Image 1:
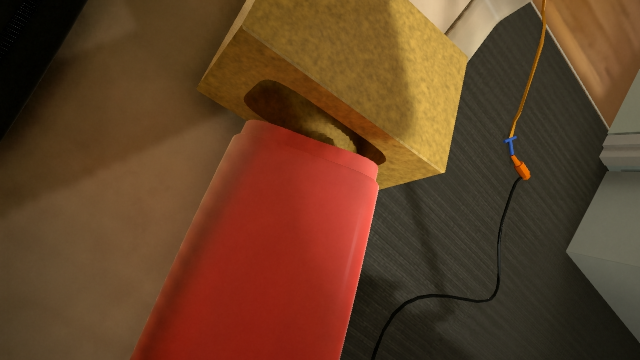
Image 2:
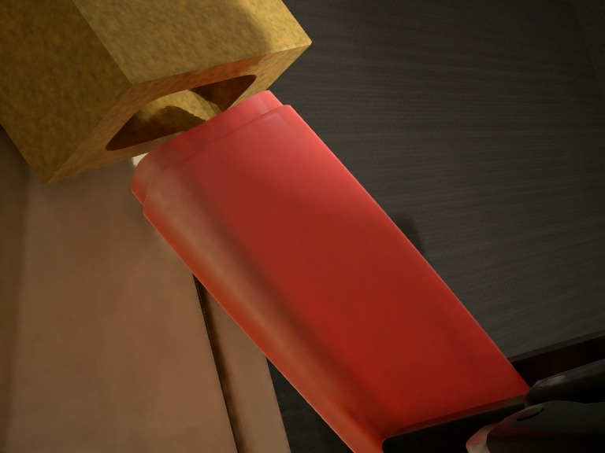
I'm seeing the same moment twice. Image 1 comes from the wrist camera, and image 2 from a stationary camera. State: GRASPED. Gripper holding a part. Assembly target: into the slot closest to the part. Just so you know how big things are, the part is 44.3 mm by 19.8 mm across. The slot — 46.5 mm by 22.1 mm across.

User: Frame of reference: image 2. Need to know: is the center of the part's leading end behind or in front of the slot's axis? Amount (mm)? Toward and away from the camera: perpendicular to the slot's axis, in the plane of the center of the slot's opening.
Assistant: Behind, 2.1 mm

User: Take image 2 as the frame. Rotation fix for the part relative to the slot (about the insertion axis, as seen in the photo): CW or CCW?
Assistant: CW

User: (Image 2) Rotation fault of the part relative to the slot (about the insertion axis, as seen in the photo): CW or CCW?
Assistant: CCW

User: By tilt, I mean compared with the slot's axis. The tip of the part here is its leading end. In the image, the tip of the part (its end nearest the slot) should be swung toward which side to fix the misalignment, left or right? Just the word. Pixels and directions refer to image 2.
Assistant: right

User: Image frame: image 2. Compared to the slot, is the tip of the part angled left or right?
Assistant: Left.

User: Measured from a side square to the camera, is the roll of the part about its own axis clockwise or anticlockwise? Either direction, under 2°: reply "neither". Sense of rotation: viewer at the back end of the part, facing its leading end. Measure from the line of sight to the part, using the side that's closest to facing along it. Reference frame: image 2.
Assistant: Clockwise

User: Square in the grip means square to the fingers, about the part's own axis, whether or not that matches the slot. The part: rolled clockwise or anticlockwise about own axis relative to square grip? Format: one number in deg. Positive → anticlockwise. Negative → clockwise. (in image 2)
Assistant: 19

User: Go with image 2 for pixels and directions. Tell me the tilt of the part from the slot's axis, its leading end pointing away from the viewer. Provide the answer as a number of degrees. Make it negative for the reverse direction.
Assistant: 7

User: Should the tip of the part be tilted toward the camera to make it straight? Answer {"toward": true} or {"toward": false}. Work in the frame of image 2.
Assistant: {"toward": true}

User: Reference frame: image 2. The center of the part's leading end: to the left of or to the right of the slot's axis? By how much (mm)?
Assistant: Left, 0.7 mm

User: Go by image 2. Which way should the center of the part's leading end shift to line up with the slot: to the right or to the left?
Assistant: Right

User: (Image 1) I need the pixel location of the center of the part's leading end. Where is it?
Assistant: (308, 155)

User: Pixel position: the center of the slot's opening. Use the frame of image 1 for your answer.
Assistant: (316, 131)

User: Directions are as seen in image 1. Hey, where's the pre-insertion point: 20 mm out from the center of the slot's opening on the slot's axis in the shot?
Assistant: (295, 187)

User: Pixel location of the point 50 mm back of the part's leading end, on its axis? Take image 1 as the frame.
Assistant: (251, 319)

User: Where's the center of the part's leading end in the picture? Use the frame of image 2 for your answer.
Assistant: (201, 139)

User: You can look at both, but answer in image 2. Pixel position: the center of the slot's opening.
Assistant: (184, 111)

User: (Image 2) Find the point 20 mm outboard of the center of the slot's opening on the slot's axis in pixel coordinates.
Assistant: (231, 177)

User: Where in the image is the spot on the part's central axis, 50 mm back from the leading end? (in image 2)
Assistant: (334, 292)

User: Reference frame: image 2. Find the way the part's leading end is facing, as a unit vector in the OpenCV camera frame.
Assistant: [-0.64, -0.73, 0.24]

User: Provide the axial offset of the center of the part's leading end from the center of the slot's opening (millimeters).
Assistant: 7.7 mm

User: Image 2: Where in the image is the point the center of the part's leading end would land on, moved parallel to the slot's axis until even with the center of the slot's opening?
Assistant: (183, 114)

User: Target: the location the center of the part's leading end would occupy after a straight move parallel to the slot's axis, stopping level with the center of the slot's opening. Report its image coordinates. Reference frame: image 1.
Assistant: (316, 135)

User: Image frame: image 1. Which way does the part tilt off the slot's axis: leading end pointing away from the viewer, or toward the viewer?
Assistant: Away
